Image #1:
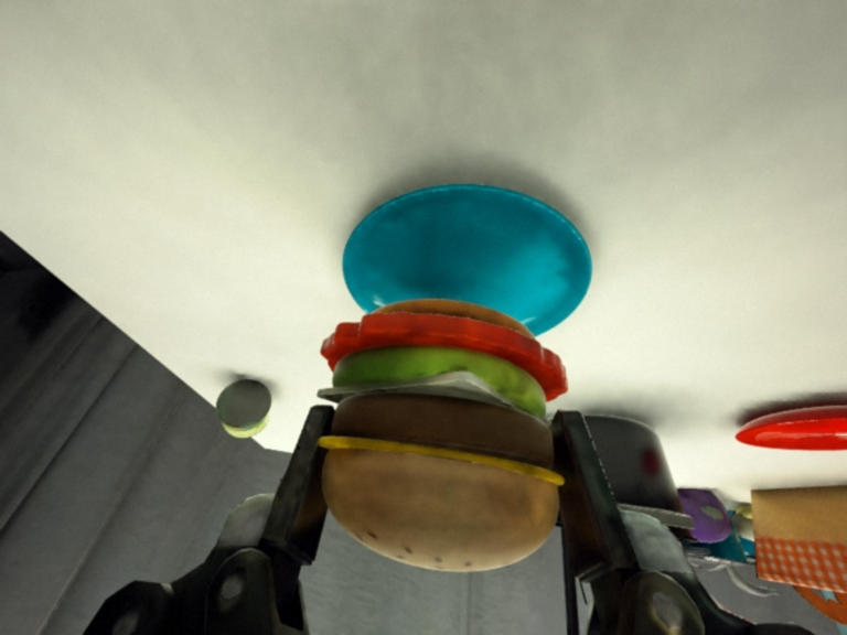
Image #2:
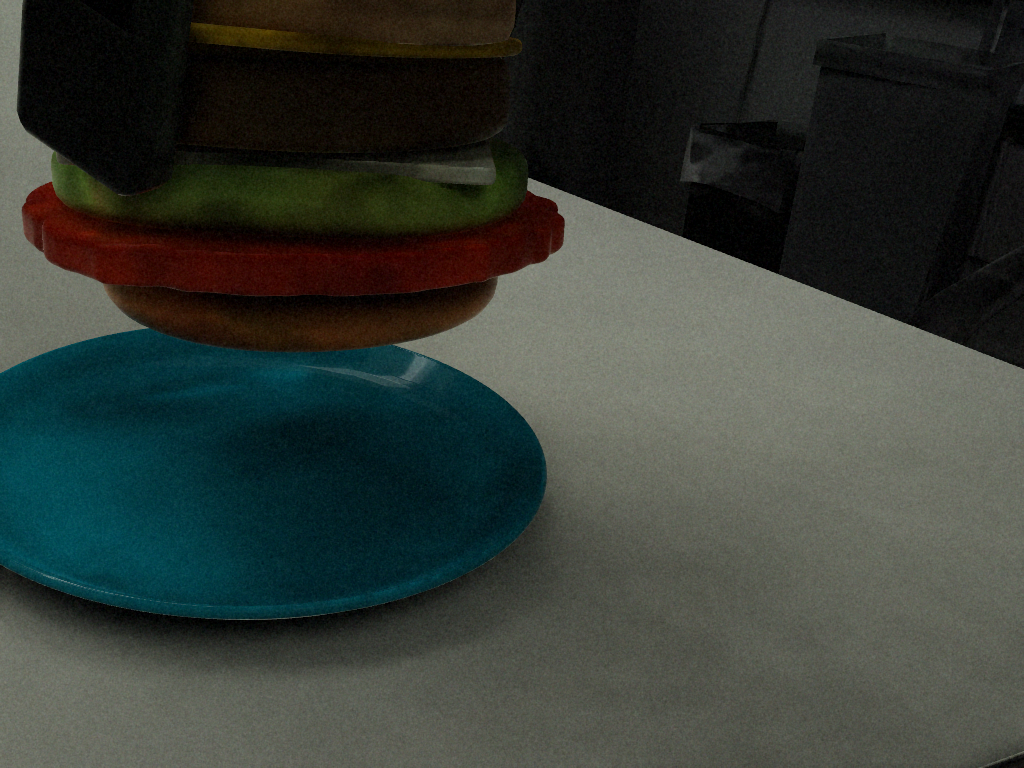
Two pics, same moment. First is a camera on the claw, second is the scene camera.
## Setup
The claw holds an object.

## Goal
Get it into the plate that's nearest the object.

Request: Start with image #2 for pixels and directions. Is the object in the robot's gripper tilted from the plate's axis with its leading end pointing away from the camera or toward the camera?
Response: toward

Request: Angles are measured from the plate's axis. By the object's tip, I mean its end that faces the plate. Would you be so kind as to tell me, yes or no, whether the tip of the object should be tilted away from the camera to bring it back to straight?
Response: Yes

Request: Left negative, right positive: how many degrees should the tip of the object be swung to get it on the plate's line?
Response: -4.0°

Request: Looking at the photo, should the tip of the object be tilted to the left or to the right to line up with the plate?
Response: To the left.
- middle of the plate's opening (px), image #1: x=461, y=292
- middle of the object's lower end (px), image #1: x=445, y=339
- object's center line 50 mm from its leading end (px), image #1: x=430, y=493
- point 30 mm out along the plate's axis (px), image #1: x=456, y=355
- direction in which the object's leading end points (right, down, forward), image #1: [0.12, -0.88, 0.46]
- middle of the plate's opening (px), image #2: x=256, y=436
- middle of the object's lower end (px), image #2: x=304, y=296
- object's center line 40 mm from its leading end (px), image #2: x=301, y=41
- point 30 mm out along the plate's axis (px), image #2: x=264, y=272
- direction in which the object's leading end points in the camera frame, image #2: [-0.06, 0.93, 0.35]
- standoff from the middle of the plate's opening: 26.2 mm
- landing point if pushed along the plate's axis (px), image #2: x=295, y=436
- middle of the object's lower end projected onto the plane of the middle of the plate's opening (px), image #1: x=450, y=284

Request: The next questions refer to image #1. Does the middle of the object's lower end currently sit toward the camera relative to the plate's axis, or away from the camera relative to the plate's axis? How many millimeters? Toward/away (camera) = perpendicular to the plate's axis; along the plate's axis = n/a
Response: toward, 4.4 mm

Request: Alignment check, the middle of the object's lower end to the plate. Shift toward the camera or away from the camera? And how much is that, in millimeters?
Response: away, 4.4 mm
